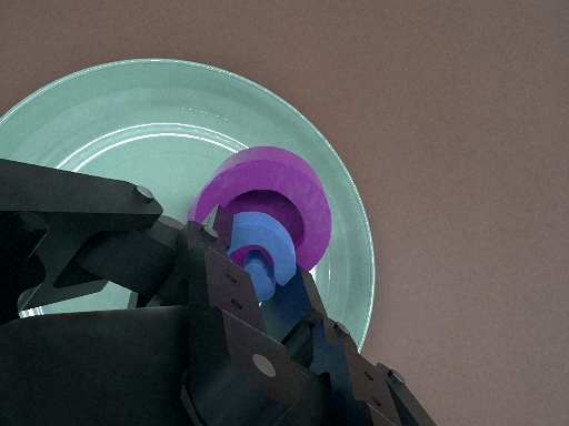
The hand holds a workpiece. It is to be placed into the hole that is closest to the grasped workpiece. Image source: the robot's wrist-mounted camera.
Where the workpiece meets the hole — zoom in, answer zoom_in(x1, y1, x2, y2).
zoom_in(130, 140, 340, 350)
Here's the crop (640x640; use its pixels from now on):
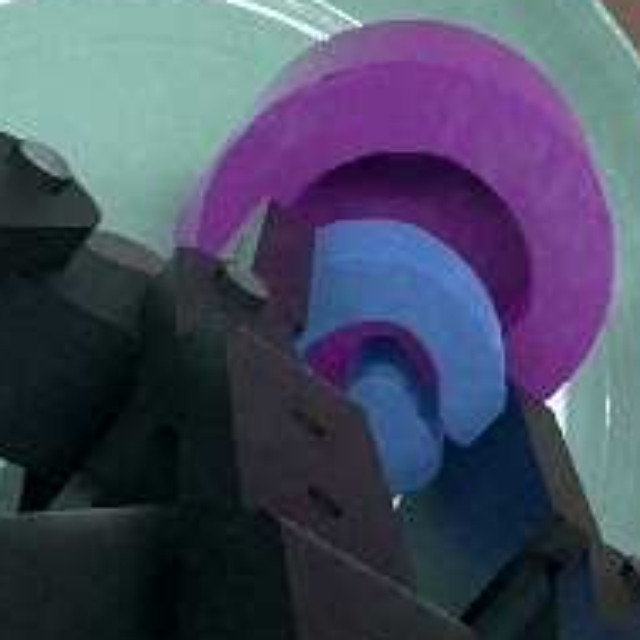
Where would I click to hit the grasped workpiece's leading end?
x=372, y=335
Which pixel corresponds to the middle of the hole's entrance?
x=405, y=268
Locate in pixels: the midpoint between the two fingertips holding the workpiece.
x=357, y=367
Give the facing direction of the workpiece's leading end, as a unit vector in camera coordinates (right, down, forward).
[-0.01, -0.34, 0.94]
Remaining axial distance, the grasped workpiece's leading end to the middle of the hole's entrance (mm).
10.4 mm
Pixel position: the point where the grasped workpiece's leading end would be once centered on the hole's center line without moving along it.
x=402, y=300
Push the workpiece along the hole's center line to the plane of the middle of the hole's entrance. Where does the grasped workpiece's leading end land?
x=377, y=301
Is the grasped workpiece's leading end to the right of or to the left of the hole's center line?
left
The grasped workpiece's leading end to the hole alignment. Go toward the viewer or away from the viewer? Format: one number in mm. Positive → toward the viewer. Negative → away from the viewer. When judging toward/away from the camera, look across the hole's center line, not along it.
+5.1
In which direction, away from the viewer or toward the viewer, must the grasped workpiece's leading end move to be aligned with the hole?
toward
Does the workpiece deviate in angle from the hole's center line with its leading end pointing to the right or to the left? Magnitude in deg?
0.1° left
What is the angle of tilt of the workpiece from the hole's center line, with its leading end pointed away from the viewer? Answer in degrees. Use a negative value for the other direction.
+0.3
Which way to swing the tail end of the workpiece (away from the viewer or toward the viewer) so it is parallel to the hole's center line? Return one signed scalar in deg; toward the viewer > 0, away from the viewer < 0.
-0.3
